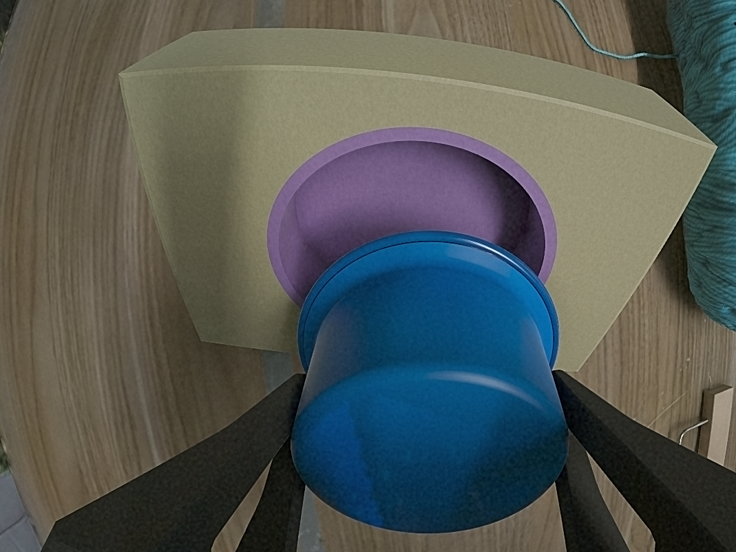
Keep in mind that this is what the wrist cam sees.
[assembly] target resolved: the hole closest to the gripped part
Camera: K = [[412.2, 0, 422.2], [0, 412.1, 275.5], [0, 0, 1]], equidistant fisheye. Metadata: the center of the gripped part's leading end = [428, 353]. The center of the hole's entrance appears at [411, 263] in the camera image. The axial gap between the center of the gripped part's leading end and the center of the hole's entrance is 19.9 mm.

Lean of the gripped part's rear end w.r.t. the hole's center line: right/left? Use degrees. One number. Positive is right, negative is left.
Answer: 0
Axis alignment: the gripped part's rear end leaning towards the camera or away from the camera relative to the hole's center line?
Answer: Towards
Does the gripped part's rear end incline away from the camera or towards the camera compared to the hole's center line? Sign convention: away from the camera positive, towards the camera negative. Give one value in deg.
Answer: -17
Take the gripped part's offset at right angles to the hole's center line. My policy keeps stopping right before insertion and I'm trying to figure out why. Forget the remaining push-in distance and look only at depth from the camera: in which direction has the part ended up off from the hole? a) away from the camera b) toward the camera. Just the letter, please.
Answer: a
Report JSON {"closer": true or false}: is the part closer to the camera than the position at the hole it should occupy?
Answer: {"closer": false}
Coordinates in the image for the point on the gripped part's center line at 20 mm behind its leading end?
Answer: [429, 397]
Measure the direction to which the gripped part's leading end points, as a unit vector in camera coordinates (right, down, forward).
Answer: [0.00, -0.46, 0.89]
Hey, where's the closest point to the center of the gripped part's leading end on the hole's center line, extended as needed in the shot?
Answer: [410, 313]
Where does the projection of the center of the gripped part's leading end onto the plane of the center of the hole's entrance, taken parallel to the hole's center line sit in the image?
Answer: [427, 305]
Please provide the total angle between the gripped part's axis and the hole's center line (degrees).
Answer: 17
